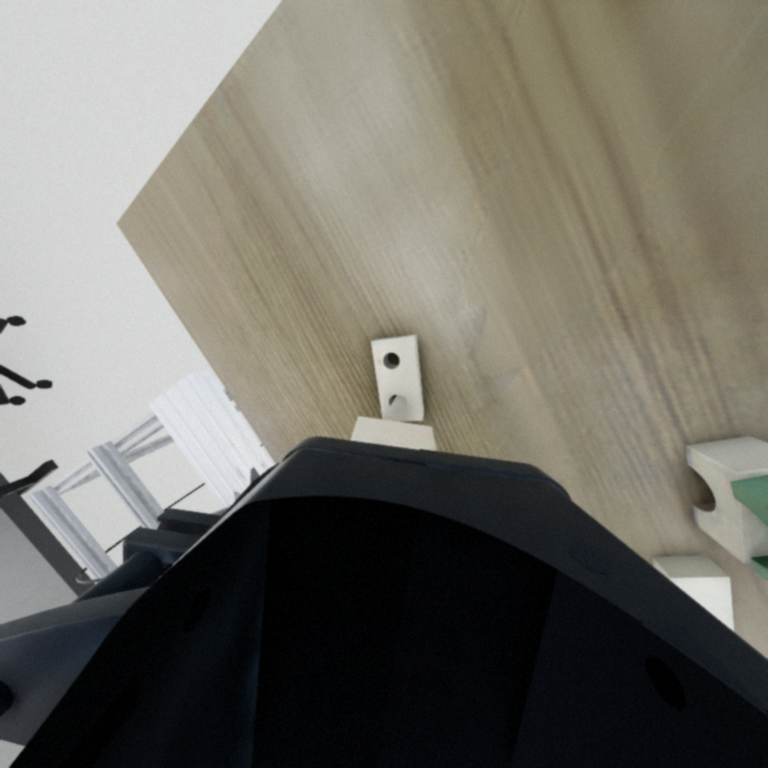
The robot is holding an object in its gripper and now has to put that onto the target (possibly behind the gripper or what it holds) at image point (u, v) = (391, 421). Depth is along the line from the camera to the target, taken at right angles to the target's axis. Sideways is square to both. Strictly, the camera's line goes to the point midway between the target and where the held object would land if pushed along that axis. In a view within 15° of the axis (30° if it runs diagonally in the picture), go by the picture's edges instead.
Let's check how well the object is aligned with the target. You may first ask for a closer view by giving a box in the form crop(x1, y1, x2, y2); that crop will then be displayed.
crop(340, 380, 470, 510)
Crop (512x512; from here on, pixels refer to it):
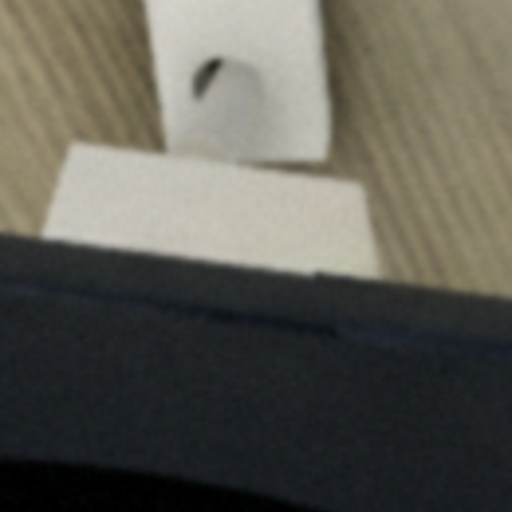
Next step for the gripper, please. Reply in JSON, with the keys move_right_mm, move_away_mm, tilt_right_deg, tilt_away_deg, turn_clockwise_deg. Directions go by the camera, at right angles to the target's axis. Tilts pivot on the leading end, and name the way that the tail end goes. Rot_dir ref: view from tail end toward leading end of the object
{"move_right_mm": -5.1, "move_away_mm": 6.4, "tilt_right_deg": -11, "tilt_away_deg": -5, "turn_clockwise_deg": 0}
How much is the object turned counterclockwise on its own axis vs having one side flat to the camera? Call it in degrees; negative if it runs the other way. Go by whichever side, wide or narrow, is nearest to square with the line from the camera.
-4
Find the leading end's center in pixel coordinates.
(199, 273)
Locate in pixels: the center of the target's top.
(201, 163)
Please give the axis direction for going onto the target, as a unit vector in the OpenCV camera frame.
[0.23, -0.27, 0.94]
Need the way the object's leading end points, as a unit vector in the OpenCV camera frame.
[0.07, -0.41, 0.91]
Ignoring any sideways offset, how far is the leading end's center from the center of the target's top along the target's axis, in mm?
36.1 mm
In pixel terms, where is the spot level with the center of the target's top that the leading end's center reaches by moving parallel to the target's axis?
(250, 140)
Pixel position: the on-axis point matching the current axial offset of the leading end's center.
(136, 300)
